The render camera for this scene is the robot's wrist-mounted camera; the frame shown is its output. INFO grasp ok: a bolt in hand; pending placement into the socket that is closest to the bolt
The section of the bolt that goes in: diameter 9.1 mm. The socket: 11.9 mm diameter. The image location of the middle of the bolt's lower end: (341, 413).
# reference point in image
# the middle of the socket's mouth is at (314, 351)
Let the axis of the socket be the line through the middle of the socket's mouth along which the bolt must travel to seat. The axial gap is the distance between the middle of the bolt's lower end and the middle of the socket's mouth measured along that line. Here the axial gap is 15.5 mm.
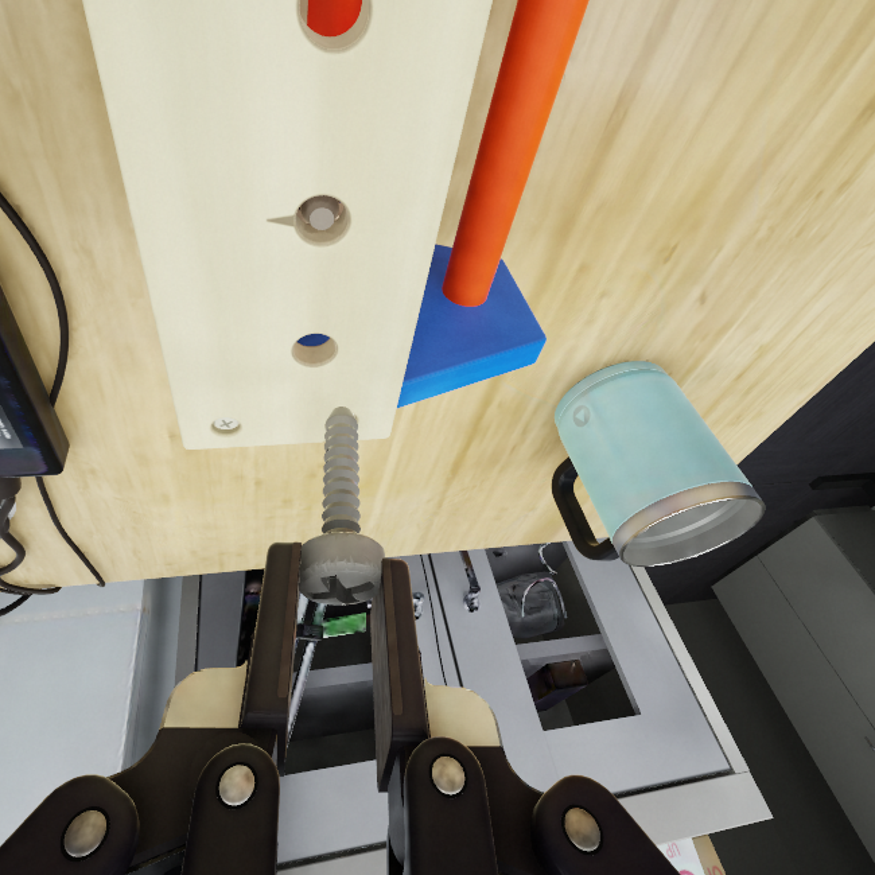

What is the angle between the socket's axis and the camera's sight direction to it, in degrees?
43.7
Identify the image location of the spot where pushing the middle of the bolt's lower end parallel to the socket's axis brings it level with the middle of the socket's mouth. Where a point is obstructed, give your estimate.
(335, 373)
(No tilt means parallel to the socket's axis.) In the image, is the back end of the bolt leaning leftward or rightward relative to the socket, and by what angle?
Leftward, 7.1°
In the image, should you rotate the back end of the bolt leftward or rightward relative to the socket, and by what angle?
Rightward, 7.1°
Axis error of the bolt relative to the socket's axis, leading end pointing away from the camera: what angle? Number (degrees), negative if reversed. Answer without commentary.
2.0
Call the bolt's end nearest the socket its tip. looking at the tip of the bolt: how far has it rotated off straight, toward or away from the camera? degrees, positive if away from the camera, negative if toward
+2.0°
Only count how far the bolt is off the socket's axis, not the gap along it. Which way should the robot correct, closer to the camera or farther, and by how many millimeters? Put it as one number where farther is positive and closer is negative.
-10.1 mm
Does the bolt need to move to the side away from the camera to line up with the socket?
No
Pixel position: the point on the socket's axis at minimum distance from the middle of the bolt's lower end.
(320, 391)
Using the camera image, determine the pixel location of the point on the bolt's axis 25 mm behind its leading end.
(341, 490)
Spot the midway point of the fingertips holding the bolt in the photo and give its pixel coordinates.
(339, 580)
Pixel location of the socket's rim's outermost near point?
(312, 334)
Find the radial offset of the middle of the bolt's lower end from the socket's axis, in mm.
11.2
